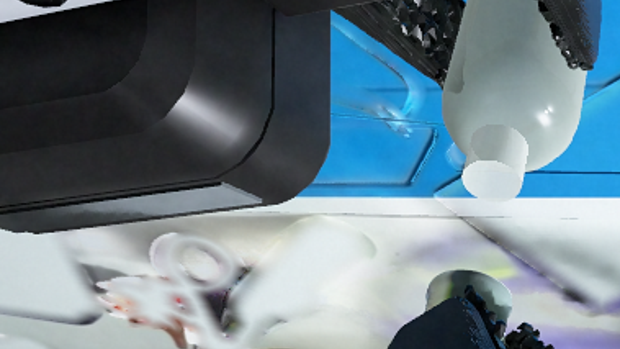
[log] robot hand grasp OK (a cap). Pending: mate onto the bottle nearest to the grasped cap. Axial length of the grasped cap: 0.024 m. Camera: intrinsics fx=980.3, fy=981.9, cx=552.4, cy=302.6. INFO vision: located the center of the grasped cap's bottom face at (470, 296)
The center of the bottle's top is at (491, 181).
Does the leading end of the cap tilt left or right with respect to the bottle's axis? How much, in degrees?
Left, 0.1 deg
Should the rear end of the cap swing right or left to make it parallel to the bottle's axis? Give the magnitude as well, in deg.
Left, 0.1 deg
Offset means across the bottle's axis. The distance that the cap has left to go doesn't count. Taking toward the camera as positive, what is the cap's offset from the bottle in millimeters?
-5.4 mm
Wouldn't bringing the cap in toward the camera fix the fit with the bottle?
Yes
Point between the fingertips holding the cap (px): (469, 334)
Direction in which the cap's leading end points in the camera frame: [0.12, -0.80, 0.59]
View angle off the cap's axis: 54.2 deg
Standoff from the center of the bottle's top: 21.9 mm
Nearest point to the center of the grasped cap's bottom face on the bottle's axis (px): (471, 277)
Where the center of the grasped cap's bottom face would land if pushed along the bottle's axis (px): (490, 201)
